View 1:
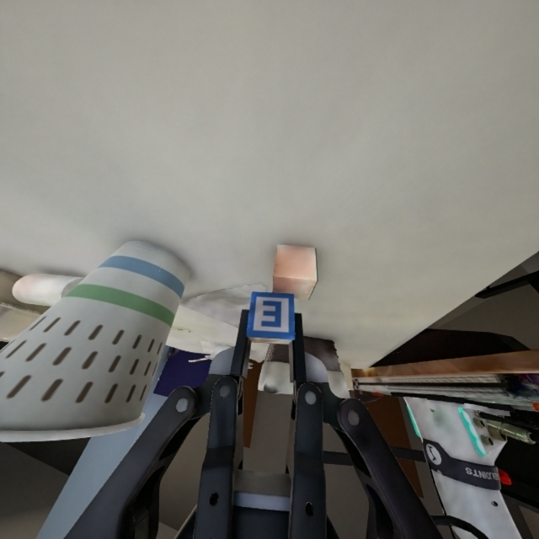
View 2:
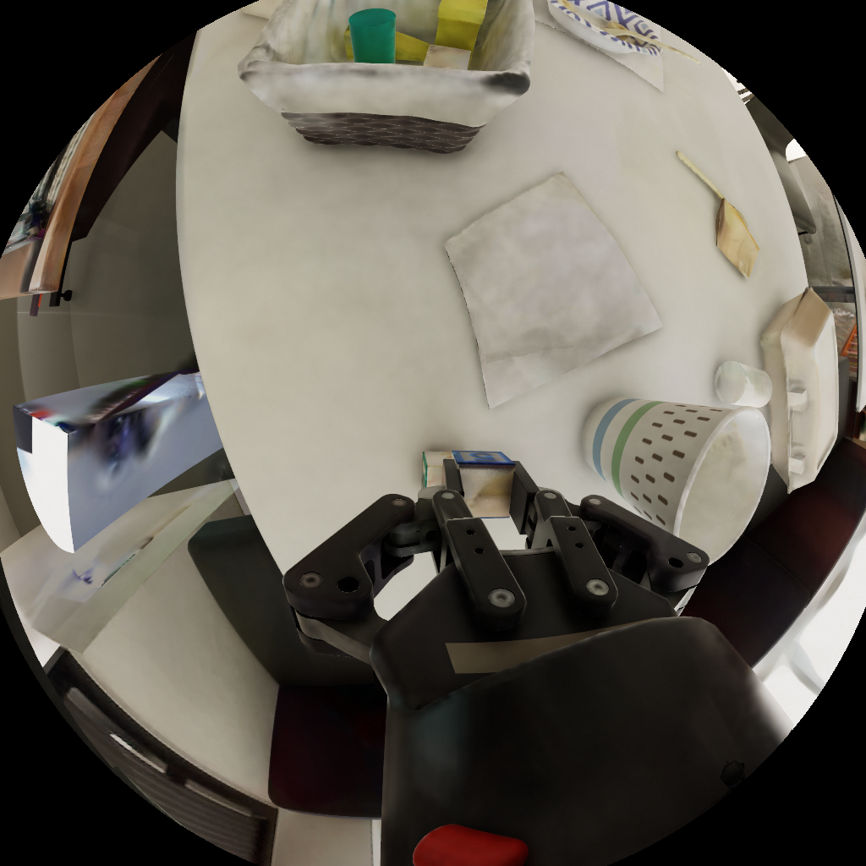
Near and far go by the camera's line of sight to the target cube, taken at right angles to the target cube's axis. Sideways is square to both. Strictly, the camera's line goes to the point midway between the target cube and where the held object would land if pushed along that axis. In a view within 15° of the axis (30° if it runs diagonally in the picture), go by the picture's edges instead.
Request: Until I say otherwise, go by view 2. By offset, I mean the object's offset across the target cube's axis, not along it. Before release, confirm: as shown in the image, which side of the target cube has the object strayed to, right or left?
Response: Right
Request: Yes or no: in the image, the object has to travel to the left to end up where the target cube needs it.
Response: Yes
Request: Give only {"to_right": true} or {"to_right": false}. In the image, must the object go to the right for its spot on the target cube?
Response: {"to_right": false}
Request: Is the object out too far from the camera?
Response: No
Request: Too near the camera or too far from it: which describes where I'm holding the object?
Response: Too near the camera.
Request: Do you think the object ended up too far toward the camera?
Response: Yes
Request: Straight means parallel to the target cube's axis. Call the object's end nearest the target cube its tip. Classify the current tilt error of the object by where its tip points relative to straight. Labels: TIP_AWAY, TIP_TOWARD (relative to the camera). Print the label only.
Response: TIP_AWAY
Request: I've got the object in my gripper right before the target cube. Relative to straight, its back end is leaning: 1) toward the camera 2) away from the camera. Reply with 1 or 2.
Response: 1
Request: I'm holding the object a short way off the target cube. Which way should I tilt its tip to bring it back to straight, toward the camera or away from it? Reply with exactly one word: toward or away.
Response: toward
